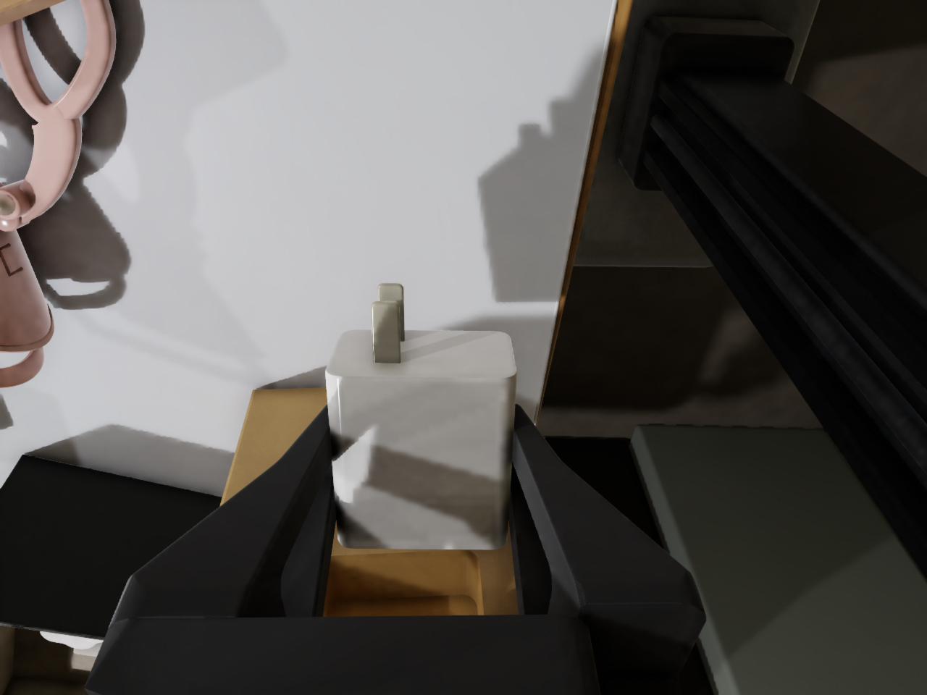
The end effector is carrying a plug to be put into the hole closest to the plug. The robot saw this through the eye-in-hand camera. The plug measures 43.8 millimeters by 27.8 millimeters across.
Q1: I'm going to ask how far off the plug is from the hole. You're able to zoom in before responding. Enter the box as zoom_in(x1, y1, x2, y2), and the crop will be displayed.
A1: zoom_in(150, 175, 670, 695)
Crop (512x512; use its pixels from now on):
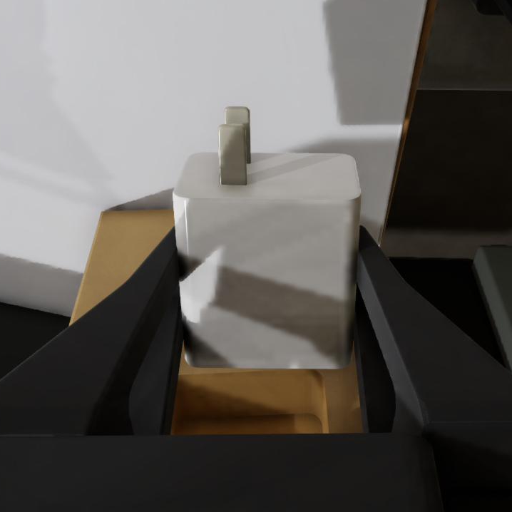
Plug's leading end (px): (270, 335)
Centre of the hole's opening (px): (244, 419)
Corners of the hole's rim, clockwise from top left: (166, 375), (323, 368), (332, 468), (152, 478)
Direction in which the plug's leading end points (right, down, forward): [-0.02, 0.91, 0.41]
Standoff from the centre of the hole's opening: 22.3 mm
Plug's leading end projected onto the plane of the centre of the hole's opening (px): (272, 382)
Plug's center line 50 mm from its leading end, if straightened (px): (265, 198)
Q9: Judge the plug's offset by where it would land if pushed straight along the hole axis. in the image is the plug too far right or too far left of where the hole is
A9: too far right
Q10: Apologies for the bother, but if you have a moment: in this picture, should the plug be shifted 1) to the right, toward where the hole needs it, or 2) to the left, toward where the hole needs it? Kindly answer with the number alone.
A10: 2
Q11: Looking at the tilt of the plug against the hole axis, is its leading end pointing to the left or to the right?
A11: Left
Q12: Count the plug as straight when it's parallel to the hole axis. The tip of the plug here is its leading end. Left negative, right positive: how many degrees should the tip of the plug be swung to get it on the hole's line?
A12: 2°
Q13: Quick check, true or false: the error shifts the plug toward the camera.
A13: False
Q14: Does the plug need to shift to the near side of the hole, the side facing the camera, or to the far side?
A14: near
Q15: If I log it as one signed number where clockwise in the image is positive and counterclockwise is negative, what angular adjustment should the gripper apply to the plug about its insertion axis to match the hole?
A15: -3°
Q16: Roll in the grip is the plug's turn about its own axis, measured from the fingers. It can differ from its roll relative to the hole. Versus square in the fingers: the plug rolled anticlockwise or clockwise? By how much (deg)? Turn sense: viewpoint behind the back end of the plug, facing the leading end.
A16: Clockwise, 2 degrees
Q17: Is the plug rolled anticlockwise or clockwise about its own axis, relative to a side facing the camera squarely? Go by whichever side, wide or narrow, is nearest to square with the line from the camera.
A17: Clockwise
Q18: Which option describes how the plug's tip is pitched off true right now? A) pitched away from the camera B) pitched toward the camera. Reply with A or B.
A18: B
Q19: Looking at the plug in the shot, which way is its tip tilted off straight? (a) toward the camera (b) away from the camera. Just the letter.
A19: a
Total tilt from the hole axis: 14 degrees
